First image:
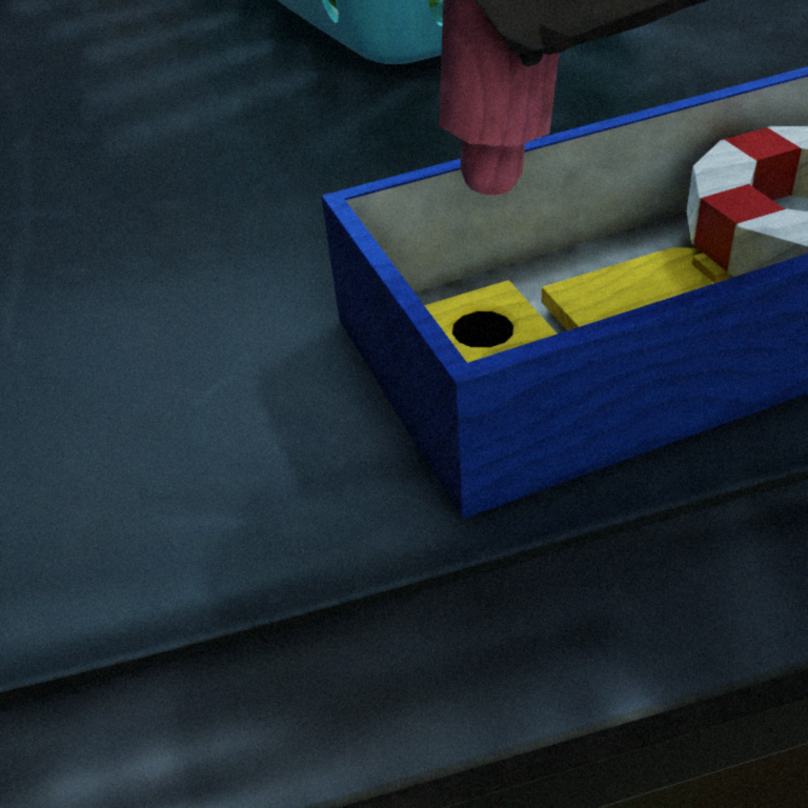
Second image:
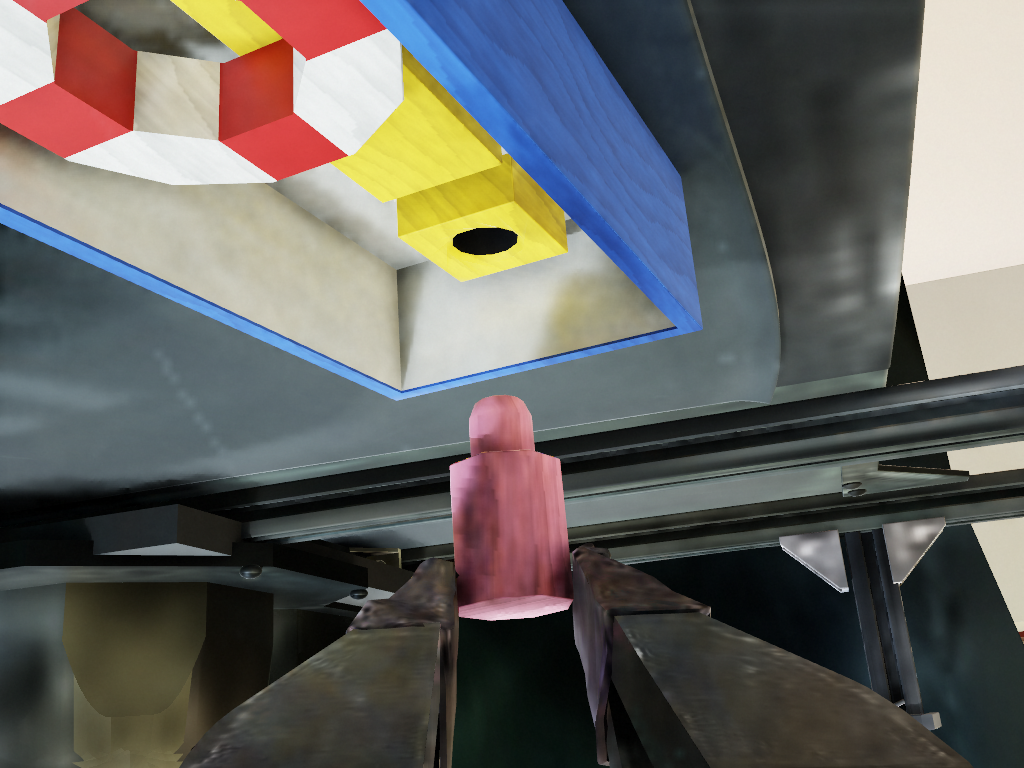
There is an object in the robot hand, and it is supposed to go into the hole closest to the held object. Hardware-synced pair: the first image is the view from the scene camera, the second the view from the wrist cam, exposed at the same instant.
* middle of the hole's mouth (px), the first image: [482, 325]
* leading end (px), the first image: [490, 183]
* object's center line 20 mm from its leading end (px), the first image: [499, 64]
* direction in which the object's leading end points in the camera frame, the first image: [-0.01, 0.74, 0.67]
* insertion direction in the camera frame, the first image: [0.07, 0.74, 0.66]
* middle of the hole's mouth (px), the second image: [485, 245]
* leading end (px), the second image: [498, 403]
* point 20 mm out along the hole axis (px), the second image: [493, 354]
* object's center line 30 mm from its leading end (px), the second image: [513, 588]
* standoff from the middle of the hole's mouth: 29.2 mm
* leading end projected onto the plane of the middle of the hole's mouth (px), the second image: [486, 241]
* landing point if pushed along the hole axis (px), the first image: [492, 325]
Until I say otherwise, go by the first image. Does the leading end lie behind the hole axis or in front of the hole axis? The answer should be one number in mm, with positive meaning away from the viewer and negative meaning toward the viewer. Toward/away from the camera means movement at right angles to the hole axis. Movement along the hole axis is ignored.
-0.3
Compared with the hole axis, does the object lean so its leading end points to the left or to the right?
left
